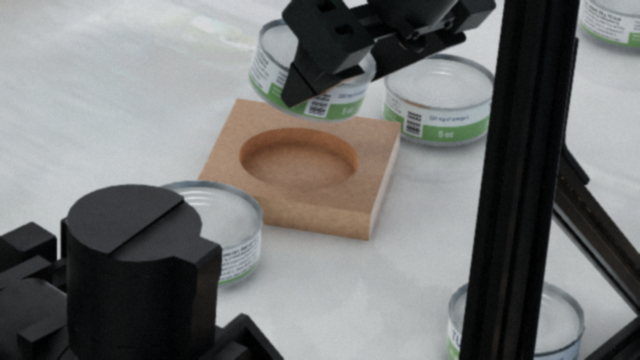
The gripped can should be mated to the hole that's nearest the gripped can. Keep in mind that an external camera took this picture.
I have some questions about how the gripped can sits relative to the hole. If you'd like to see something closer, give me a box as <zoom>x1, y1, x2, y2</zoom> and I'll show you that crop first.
<zoom>140, 70, 380, 310</zoom>
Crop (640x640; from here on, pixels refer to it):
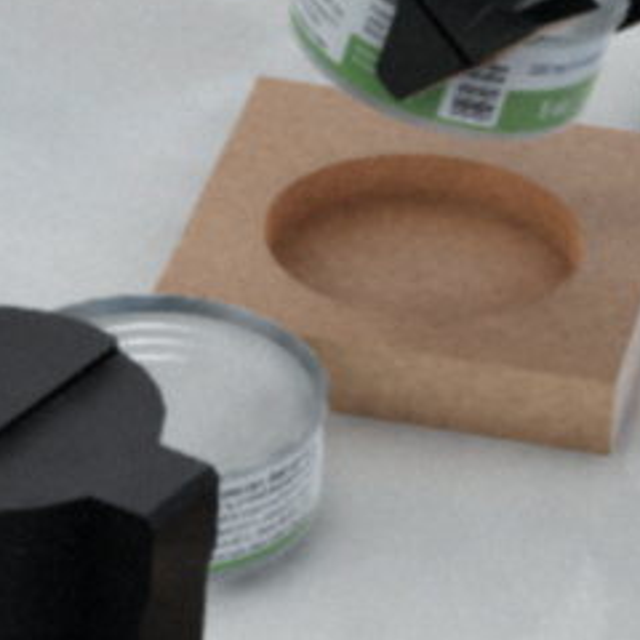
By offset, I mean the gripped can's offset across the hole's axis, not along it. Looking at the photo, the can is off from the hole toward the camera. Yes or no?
No
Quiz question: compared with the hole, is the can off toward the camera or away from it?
Away from it
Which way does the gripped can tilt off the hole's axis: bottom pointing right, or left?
left
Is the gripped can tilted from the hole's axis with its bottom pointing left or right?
left
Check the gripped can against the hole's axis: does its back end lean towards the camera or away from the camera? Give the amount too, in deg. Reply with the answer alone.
0°
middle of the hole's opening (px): (423, 234)
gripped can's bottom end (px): (435, 60)
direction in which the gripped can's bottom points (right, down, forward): [-0.30, 0.81, 0.50]
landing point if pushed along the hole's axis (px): (426, 203)
